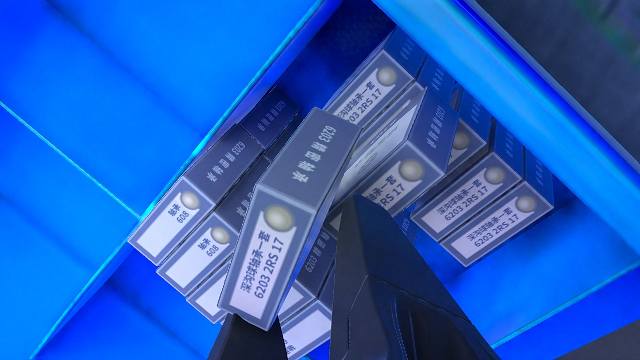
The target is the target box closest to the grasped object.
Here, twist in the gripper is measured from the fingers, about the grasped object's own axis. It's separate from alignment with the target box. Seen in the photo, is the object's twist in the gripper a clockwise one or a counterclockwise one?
It's a counterclockwise twist.

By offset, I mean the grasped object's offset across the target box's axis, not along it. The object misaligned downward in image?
Yes

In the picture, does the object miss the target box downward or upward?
It misses downward in the picture.

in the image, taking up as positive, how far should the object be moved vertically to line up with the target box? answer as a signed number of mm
+4.9 mm

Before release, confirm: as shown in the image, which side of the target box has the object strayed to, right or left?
Left

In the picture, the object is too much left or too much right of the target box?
Too much left

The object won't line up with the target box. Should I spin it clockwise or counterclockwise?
Spin it 20° clockwise.

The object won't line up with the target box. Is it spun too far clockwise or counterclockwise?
It's spun 20° too far counterclockwise.
